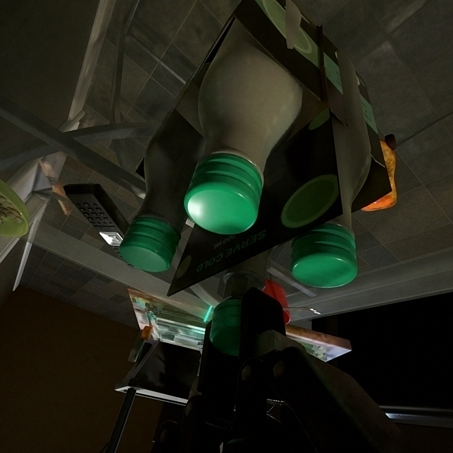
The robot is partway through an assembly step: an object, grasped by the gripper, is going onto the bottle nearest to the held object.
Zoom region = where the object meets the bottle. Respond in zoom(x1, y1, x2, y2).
zoom(190, 240, 290, 340)
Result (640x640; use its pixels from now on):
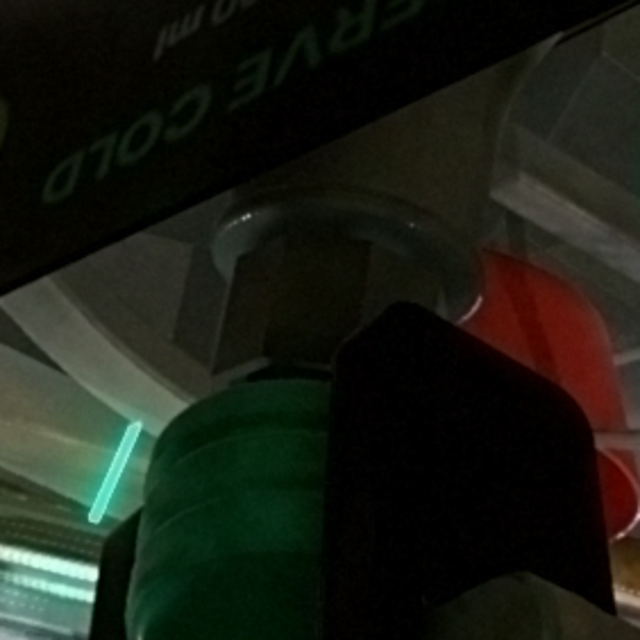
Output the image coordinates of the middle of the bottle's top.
(320, 408)
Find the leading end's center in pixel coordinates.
(305, 479)
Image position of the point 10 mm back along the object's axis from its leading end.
(297, 590)
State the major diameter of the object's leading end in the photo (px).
316
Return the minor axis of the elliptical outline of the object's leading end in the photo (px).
196
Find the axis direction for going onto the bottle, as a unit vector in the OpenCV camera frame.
[0.19, -0.77, 0.60]
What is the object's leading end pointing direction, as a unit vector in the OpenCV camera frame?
[0.09, -0.58, 0.81]
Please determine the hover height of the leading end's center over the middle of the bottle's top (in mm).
10.0
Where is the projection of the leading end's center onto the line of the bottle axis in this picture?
(300, 519)
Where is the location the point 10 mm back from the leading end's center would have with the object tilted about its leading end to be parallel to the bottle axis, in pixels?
(283, 605)
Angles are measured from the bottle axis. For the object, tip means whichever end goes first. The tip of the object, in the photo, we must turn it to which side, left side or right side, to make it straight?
right
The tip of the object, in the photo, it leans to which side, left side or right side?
left
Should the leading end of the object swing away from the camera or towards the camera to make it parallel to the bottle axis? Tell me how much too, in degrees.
17° towards
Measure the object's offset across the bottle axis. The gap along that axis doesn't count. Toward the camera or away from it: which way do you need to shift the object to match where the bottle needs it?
Away
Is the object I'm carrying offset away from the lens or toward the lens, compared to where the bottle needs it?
It's offset toward the lens.
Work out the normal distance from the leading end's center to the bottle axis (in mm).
9.4
